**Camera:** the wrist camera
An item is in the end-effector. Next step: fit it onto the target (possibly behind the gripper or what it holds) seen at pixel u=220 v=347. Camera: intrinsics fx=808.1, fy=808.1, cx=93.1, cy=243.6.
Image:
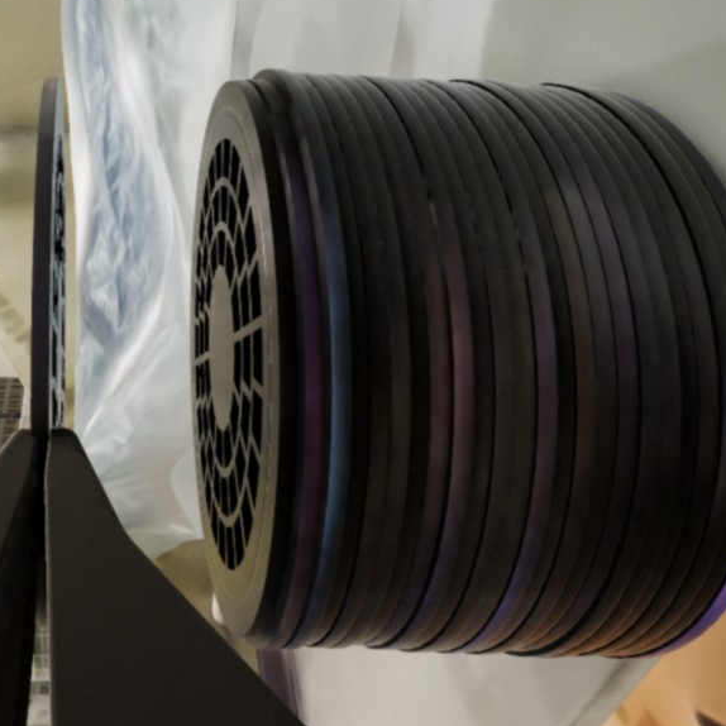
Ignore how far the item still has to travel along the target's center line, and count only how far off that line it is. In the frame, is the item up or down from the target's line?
It's up from the line in the frame.
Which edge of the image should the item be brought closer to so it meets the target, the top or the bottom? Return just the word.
bottom
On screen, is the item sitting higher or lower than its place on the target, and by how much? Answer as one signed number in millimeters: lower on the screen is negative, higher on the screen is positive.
+0.9 mm
